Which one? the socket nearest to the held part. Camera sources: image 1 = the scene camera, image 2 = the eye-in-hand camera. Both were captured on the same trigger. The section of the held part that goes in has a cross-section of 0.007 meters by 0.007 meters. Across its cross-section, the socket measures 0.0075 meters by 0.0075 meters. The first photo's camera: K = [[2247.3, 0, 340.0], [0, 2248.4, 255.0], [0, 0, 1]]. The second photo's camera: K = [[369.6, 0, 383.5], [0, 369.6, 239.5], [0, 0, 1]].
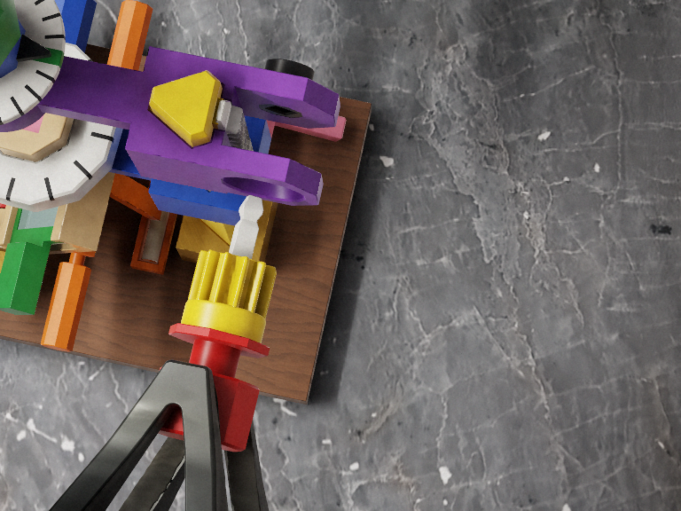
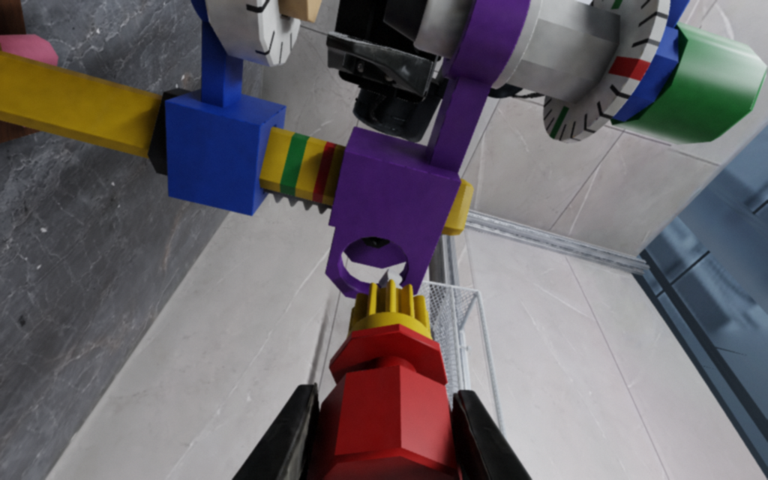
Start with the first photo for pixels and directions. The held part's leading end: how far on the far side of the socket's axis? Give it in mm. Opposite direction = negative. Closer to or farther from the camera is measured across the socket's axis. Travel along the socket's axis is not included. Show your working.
The first photo: leading end at [254, 197], socket at [280, 110]
The second photo: leading end at [390, 274], socket at [376, 234]
Let g be the gap along the axis, d the offset away from the first photo's camera, and s the offset to the right in the first photo
s ≈ -2.3 mm
In the first photo it looks 30.2 mm out along the axis: 0.98 g + 0.22 d = 30.2
In the second photo it looks 7.3 mm across the axis (right is positive): -0.96 d - 0.28 s = 7.3
Solving: g = 32.4 mm, d = -6.9 mm
Final answer: -6.9
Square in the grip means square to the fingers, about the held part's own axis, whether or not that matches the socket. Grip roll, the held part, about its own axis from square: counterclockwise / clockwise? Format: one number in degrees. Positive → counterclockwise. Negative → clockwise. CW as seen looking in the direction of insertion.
-31
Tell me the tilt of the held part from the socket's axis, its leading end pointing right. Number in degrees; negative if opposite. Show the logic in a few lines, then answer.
Leading end at [254, 197]
50 mm back along its center line: [218, 341]
If it were straight, that would be at [222, 341]
The difference has a component of 3.3 px left
At about 3.01 px/mm, that's 3.3 / 3.01 = 1.1 mm
Its back end leans asin(1.1 / 50) = 1° that way, so its leading end points right
Final answer: +1
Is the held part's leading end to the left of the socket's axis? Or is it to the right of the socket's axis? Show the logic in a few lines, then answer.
Leading end at [254, 197], socket at [280, 110]
Gap along the axis ≈ 32.5 mm
Pushed straight in, it lands at [275, 104]
Its miss has a component of 6.7 px left
Scale that way ≈ 2.94 px/mm
Offset = 6.7 / 2.94 = 2.3 mm
Final answer: Left
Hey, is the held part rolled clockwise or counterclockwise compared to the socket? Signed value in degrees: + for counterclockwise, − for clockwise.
+15
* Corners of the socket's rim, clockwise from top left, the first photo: [265, 108], [275, 106], [295, 112], [285, 115]
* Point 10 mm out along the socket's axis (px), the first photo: [274, 138]
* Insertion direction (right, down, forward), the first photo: [0.21, -0.96, 0.16]
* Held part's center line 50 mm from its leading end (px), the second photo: [388, 371]
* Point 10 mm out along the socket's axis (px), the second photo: [375, 244]
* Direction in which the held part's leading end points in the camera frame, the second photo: [0.03, -0.48, 0.87]
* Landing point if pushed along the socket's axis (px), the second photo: [391, 235]
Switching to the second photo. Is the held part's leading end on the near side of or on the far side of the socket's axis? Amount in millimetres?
0.0 mm
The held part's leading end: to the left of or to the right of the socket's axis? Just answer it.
Right
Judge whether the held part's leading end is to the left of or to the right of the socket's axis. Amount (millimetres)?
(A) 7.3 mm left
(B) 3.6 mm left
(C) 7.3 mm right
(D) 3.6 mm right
C
